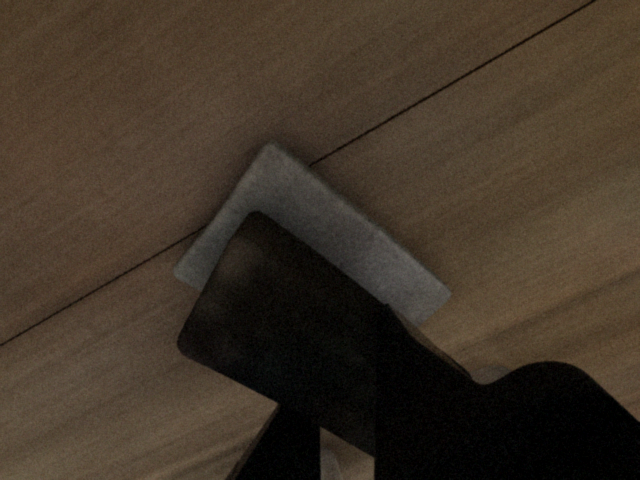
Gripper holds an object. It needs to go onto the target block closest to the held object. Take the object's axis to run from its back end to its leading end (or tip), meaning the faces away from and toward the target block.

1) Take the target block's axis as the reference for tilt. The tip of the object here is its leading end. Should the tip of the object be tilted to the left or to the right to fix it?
The tip should be tilted to the left.
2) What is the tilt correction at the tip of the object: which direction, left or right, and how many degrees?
Left, 5°
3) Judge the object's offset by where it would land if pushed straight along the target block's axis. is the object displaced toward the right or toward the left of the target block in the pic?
toward the right
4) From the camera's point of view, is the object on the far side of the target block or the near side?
The far side
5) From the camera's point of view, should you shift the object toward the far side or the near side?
The near side
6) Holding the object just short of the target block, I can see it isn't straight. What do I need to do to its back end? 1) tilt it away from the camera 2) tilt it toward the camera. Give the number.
1
